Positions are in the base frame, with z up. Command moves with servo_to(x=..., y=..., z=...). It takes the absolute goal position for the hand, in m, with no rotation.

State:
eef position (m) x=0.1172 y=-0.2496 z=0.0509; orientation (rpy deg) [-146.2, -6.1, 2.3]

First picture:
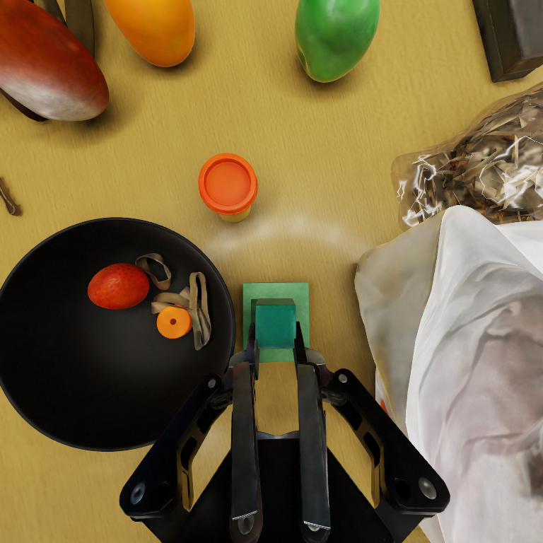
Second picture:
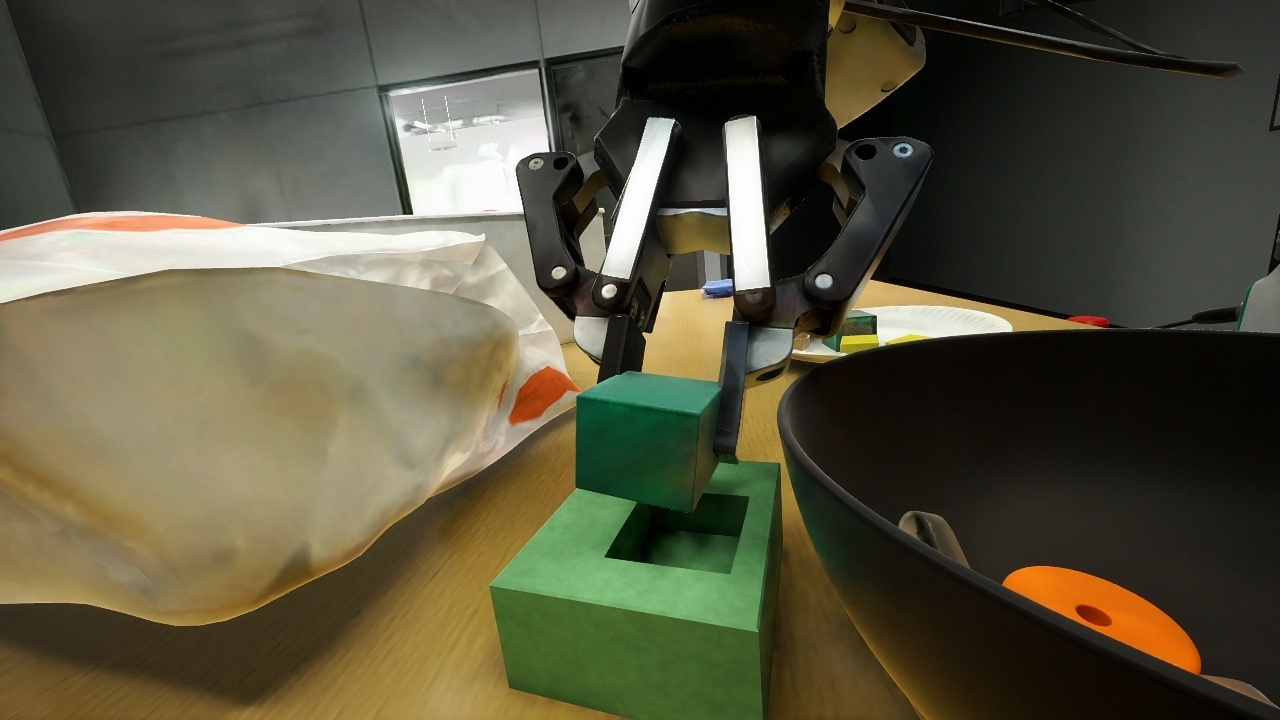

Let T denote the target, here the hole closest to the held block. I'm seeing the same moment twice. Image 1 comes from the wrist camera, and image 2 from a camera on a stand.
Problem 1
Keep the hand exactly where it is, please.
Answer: servo_to(x=0.1172, y=-0.2496, z=0.0509)
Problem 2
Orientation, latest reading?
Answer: [-146.2, -6.1, 2.3]
